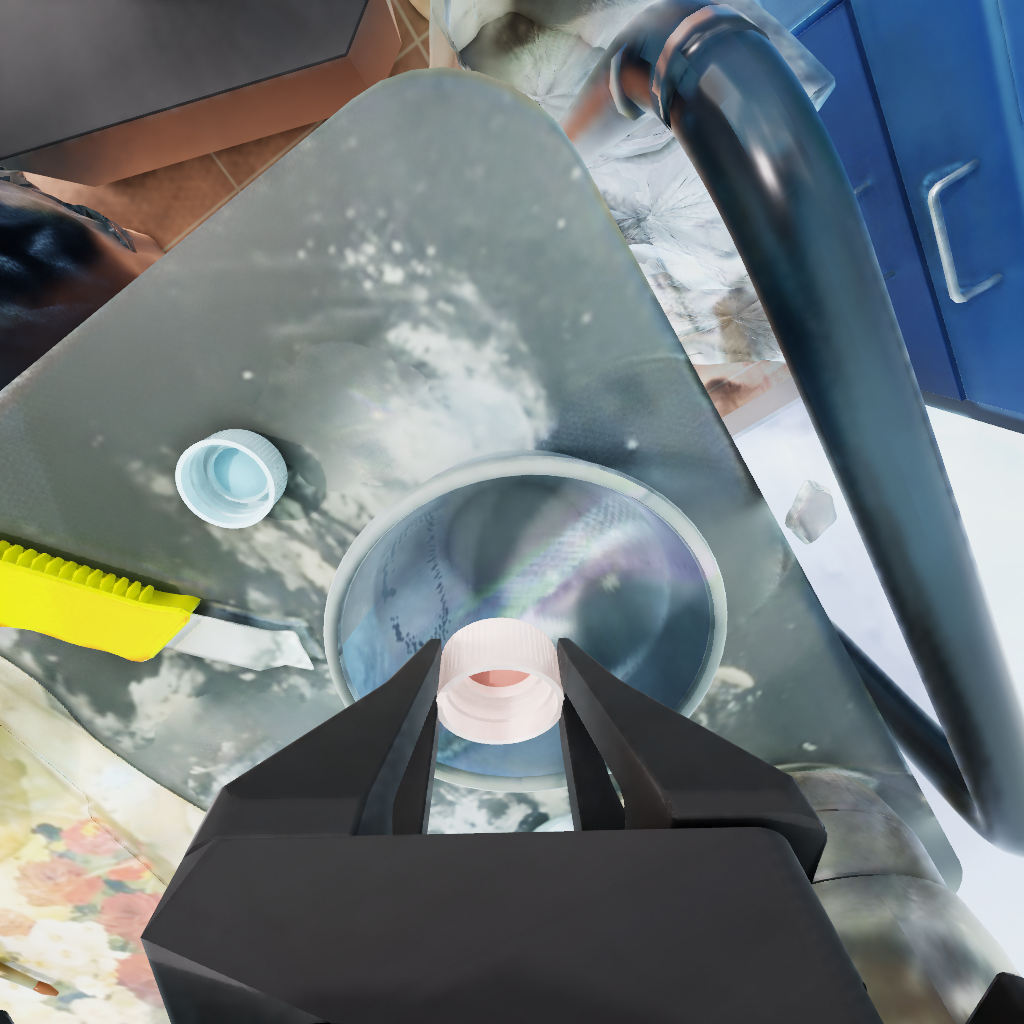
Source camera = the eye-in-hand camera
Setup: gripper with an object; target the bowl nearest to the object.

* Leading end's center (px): [499, 655]
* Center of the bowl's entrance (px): [528, 652]
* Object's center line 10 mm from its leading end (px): [499, 686]
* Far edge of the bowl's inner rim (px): [537, 785]
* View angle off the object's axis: 50°
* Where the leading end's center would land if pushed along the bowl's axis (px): [498, 648]
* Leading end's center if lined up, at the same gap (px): [529, 659]
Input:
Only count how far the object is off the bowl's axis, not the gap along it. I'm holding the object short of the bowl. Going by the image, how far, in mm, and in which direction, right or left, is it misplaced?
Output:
8.1 mm, left
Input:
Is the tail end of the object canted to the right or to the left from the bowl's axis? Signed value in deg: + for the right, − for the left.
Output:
-1
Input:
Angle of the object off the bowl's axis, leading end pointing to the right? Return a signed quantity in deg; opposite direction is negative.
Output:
1
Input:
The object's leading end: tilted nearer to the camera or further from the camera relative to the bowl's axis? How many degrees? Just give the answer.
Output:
Nearer, 11°
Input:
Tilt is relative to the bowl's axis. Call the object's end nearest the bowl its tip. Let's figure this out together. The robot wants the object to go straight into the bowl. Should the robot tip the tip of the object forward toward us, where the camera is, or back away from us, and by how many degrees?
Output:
Back away from us, 11 degrees.
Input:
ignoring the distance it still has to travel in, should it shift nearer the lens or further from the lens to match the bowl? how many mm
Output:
further from the lens, 2.1 mm
